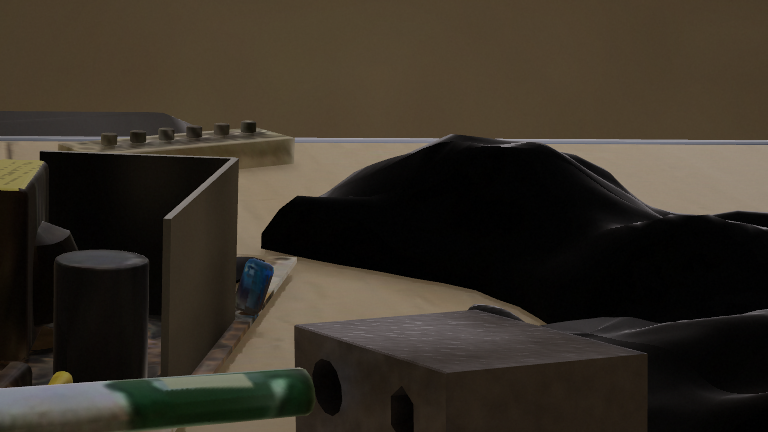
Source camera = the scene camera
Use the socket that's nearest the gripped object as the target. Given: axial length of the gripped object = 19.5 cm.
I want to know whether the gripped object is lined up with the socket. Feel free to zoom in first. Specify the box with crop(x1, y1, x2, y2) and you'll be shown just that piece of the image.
crop(90, 122, 400, 432)
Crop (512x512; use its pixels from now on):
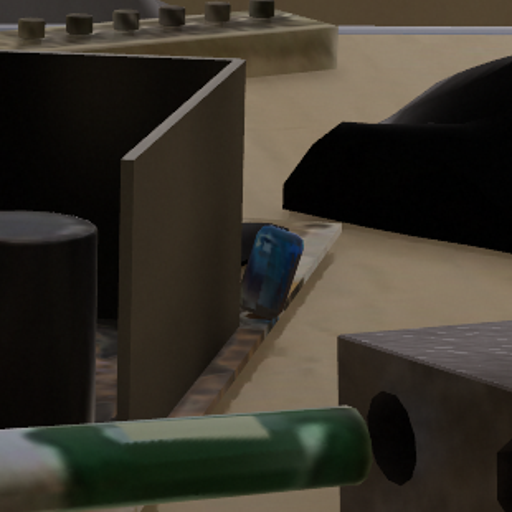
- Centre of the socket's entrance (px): (391, 438)
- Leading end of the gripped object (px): (353, 444)
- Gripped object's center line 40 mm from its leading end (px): (32, 472)
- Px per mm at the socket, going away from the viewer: 3.5
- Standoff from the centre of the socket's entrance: 6 mm
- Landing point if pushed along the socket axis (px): (399, 440)
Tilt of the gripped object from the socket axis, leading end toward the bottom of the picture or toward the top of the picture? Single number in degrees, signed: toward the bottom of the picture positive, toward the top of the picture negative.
+1
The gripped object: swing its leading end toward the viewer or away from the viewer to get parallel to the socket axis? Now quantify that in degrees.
Toward, 2°
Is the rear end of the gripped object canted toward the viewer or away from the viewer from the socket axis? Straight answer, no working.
Toward
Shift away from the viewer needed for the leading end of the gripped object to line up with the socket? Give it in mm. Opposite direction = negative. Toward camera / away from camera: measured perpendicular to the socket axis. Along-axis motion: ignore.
+2
